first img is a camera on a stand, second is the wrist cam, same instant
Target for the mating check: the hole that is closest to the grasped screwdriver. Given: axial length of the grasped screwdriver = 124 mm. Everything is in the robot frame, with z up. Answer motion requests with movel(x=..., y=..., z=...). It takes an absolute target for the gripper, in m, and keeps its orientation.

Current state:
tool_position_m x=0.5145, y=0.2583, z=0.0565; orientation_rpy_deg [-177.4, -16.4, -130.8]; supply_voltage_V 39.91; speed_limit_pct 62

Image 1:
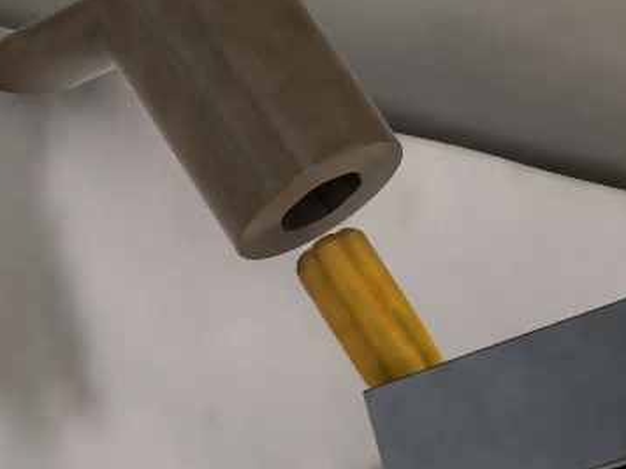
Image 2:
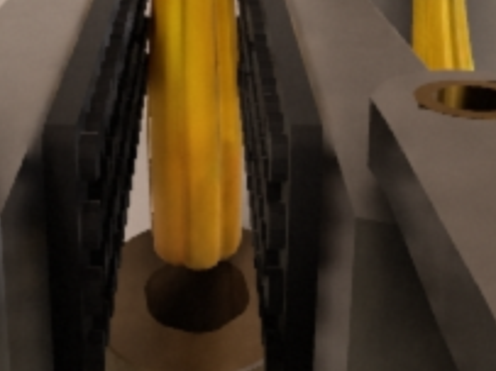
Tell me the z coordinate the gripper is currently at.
0.0565 m
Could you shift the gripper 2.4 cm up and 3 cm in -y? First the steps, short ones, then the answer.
Now at x=0.5145, y=0.2583, z=0.0565
Move by x=0.0000, y=-0.0300, z=0.0240
x: 0.5145 + 0.0000 = 0.5145
y: 0.2583 - 0.0300 = 0.2283
z: 0.0565 + 0.0240 = 0.0805
So: movel(x=0.5145, y=0.2283, z=0.0805)
